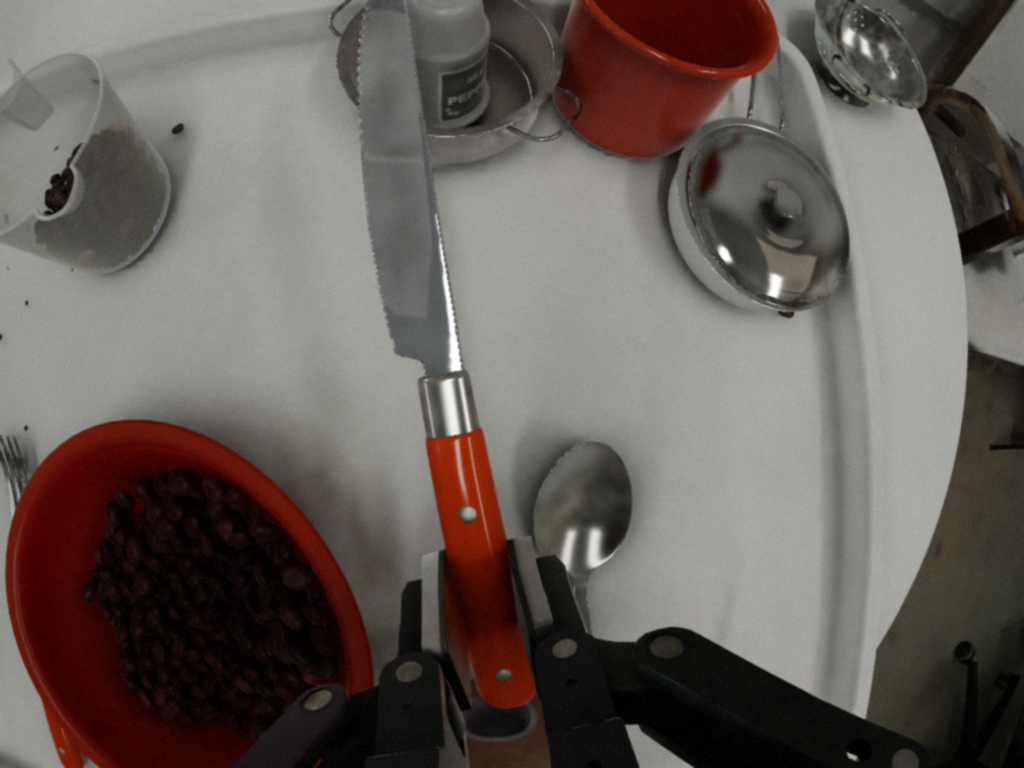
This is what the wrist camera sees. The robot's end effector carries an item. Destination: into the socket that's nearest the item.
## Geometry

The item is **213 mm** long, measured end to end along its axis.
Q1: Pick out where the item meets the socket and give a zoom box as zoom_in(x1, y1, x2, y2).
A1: zoom_in(380, 468, 680, 768)
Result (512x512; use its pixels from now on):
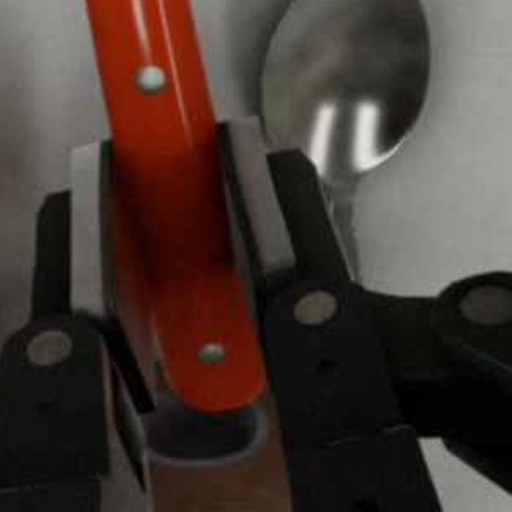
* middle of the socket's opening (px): (198, 424)
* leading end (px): (226, 400)
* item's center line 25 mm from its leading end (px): (200, 294)
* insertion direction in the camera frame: [-0.02, 0.93, 0.36]
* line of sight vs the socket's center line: 32°
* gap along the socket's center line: 16.4 mm
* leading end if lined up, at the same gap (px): (198, 379)
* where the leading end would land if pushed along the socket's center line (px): (223, 445)

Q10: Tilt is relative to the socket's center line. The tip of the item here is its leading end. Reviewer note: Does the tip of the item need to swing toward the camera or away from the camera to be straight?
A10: The tip needs to swing 13° away from the camera.

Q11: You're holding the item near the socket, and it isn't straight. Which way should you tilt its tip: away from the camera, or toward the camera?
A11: away

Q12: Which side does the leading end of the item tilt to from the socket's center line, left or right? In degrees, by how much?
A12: right, 11°

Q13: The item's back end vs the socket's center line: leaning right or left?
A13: left

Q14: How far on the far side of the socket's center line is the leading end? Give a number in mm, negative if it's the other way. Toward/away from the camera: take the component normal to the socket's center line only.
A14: -4.8
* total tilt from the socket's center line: 17°
